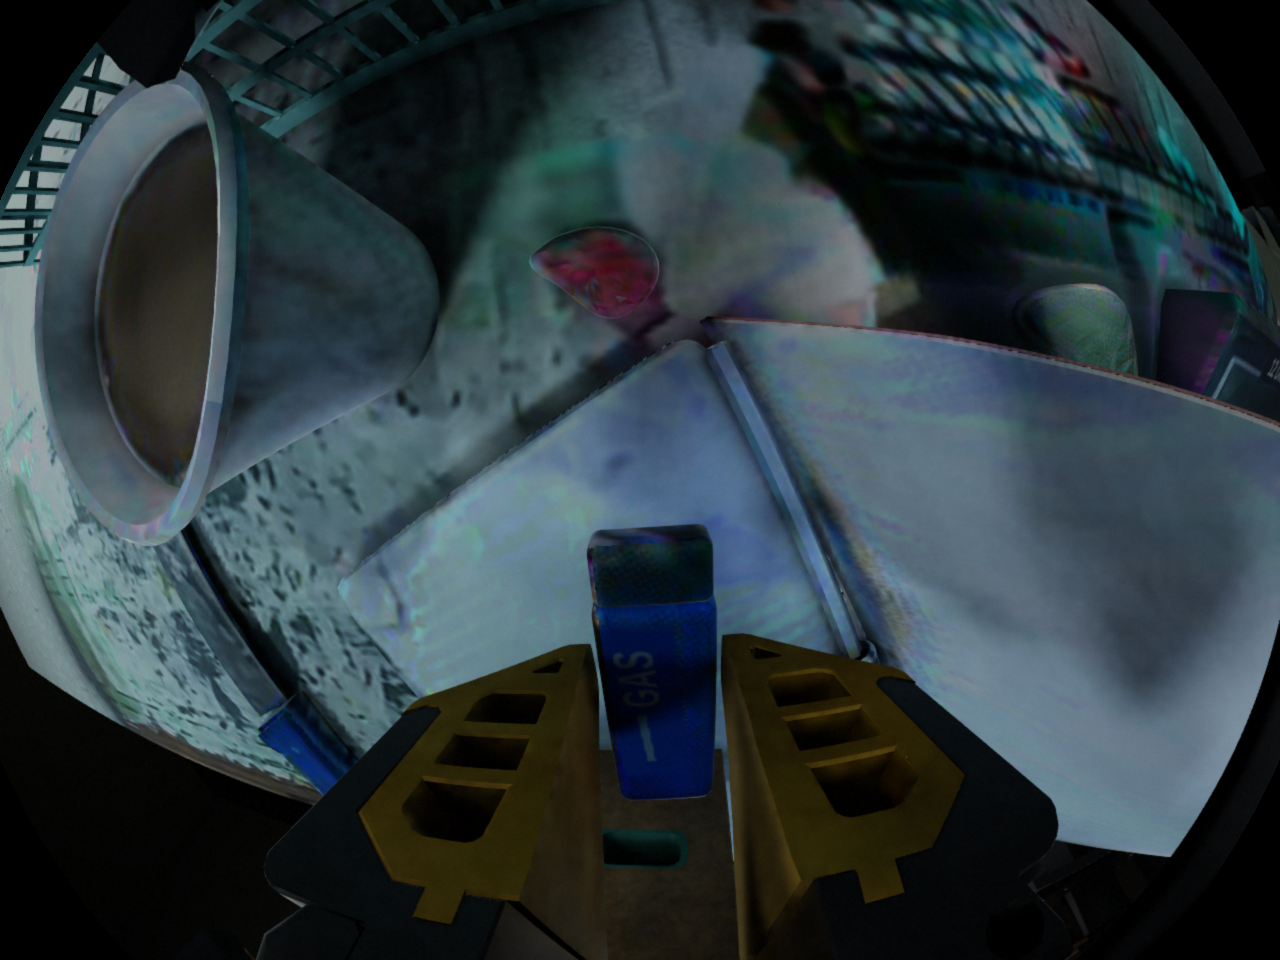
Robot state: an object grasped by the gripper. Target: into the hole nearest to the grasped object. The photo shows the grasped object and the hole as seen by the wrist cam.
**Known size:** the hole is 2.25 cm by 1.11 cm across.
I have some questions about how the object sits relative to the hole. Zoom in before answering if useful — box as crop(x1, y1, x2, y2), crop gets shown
crop(410, 420, 880, 890)
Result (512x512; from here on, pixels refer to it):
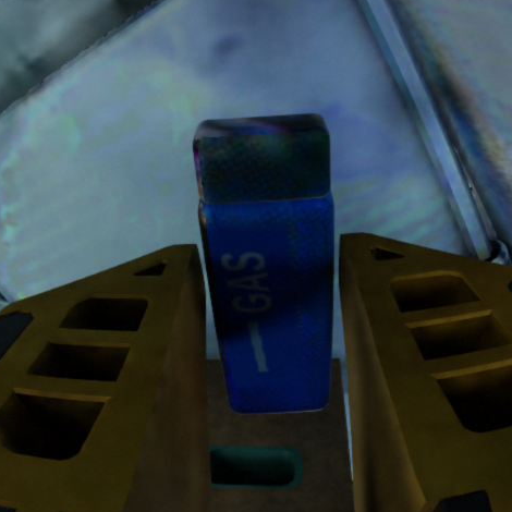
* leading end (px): (279, 400)
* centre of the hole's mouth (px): (249, 467)
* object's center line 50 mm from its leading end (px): (266, 217)
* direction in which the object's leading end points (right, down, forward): [0.07, 0.95, 0.29]
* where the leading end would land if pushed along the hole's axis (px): (280, 459)
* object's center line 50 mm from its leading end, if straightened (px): (273, 217)
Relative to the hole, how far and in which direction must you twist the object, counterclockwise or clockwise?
Twist it 2° clockwise.
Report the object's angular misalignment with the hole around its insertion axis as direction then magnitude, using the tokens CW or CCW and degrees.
CCW 2
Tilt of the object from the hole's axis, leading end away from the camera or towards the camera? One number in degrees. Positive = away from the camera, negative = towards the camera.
0
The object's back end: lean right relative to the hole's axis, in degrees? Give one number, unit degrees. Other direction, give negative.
-1
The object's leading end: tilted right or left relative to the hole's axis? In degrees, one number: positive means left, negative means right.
-1
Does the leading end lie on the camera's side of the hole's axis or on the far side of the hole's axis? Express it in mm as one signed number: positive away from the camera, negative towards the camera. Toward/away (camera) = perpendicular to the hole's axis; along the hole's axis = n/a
1.7
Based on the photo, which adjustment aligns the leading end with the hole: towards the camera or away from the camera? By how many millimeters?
towards, 1.7 mm
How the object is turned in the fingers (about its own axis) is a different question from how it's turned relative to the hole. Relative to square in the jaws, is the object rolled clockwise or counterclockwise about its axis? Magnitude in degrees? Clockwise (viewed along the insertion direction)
0 deg
